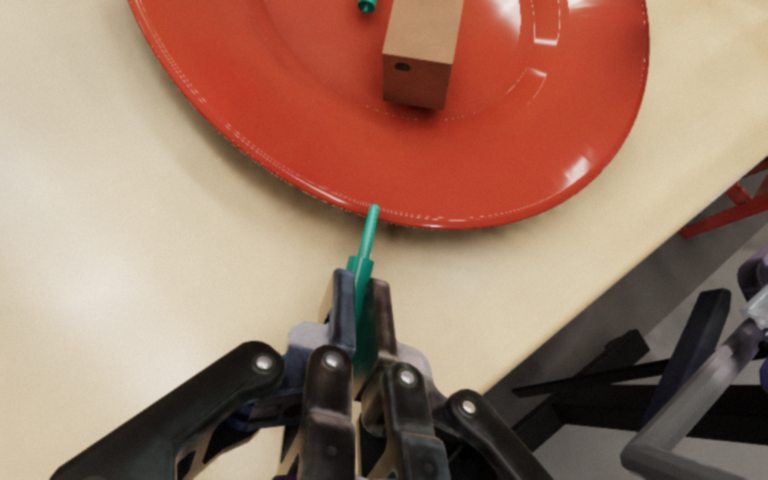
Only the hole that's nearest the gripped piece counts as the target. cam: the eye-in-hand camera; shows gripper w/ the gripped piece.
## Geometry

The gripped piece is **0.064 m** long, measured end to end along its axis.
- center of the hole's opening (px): (402, 66)
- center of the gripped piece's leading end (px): (375, 204)
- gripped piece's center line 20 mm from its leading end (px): (363, 255)
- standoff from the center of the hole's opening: 64.5 mm
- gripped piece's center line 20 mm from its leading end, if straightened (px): (364, 255)
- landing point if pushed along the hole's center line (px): (405, 60)
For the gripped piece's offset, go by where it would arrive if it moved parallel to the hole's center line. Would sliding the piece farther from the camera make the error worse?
No
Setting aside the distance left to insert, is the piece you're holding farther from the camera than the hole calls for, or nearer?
Nearer
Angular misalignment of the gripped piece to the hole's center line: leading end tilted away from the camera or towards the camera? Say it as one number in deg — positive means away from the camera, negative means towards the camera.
-2
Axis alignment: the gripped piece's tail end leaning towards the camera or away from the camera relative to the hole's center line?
away
